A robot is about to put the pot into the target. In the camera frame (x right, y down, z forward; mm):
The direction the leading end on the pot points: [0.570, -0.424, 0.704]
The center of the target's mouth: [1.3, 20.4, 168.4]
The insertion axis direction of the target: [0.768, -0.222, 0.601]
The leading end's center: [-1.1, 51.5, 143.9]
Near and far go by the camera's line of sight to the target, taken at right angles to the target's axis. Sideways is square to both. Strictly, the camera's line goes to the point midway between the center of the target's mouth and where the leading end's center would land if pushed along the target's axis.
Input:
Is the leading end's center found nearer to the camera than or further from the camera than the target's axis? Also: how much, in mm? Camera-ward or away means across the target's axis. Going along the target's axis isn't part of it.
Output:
5.1 mm nearer
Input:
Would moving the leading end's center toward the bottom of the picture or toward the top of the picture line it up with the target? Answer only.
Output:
up
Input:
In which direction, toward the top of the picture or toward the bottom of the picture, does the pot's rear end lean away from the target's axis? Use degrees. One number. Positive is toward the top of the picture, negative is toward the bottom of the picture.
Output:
-16.4
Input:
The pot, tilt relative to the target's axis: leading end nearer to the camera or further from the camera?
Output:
further
